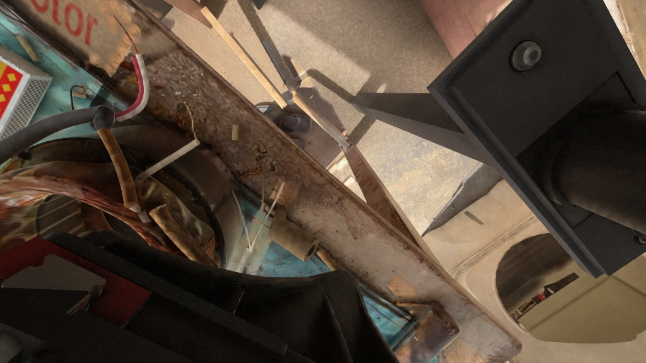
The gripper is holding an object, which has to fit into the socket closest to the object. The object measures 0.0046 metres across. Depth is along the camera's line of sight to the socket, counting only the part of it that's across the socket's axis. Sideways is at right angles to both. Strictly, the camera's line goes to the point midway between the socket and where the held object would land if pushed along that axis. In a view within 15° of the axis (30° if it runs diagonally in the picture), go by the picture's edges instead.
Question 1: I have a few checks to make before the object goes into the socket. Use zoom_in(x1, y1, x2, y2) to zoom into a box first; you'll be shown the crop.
zoom_in(260, 200, 360, 300)
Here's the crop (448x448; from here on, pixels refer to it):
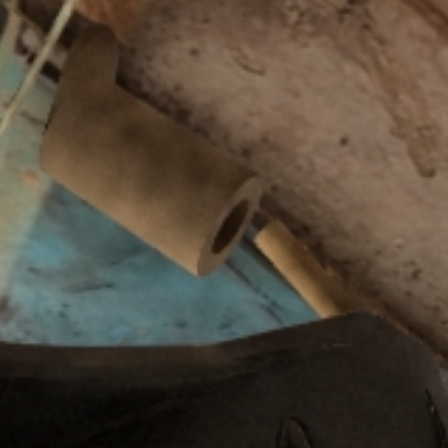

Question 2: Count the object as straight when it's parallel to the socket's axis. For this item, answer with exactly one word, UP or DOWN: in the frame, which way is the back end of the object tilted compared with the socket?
DOWN

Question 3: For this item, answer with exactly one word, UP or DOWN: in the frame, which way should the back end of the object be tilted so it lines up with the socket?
UP

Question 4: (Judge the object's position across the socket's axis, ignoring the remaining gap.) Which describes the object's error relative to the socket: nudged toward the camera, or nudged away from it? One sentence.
It's nudged toward the camera.
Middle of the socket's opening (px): (231, 226)
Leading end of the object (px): (266, 231)
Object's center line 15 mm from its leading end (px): (340, 313)
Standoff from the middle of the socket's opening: 7.1 mm
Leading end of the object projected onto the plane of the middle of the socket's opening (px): (225, 204)
